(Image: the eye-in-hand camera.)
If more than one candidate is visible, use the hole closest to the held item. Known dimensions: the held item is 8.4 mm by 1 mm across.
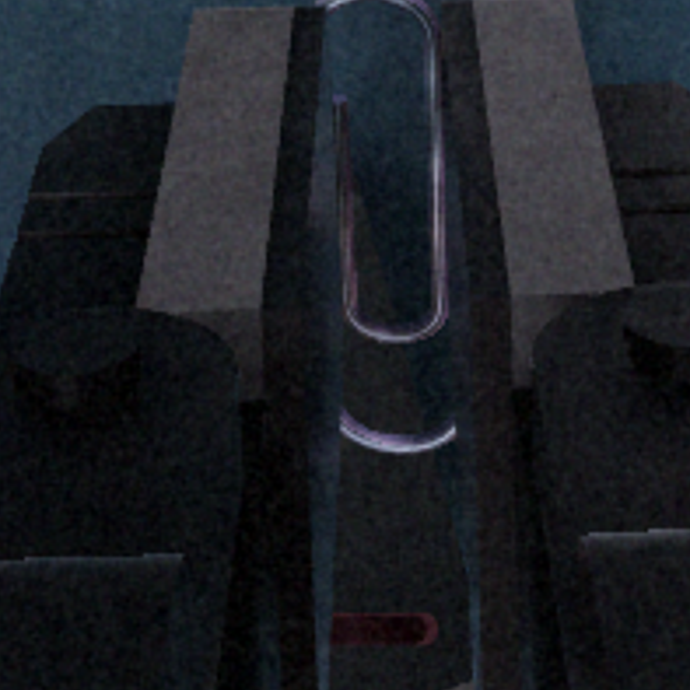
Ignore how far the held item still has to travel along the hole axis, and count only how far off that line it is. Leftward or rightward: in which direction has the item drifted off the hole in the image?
Rightward

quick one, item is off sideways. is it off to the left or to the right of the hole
to the right

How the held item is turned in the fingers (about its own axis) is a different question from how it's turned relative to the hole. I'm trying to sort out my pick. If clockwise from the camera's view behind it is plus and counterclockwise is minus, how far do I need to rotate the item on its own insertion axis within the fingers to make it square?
-7°

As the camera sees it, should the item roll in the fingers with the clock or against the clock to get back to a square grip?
against the clock

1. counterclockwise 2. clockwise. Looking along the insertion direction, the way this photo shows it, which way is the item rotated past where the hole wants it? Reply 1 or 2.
2

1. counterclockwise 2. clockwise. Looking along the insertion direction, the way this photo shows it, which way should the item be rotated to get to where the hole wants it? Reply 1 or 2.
1

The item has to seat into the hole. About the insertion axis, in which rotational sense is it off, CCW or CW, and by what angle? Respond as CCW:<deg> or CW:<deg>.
CW:7

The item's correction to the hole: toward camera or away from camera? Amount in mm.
Toward camera, 0.7 mm.

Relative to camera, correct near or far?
Near

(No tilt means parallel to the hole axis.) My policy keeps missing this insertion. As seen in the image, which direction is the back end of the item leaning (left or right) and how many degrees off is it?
Left, 3 degrees

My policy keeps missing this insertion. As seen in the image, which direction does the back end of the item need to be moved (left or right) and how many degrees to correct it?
Right, 3 degrees
